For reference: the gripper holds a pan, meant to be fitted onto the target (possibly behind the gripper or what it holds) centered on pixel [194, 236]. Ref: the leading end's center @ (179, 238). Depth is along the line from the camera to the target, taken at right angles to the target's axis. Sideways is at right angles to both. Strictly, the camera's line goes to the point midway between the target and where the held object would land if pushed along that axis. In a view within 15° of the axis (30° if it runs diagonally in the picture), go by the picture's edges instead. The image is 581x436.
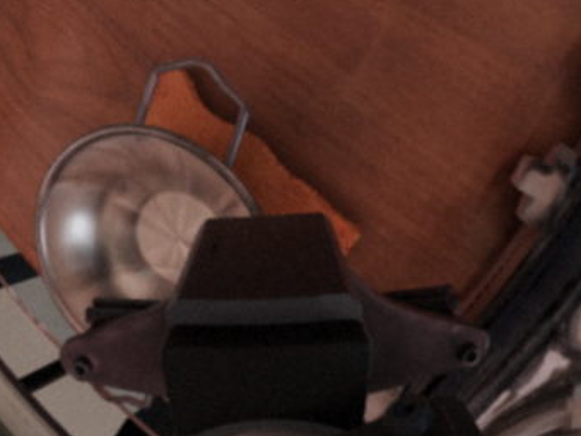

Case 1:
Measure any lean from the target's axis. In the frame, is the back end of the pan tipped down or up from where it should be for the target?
down

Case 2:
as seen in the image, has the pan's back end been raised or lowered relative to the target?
it's been lowered.

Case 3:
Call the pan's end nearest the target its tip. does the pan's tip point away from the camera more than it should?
yes

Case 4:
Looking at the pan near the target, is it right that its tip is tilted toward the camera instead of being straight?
No

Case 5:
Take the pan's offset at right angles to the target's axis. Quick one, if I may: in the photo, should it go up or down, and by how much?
Down, 1.5 mm

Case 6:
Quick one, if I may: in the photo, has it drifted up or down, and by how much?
Up, 1.5 mm

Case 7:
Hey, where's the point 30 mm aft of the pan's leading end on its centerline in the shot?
(143, 264)

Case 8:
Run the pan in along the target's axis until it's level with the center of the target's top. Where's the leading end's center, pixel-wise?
(191, 233)
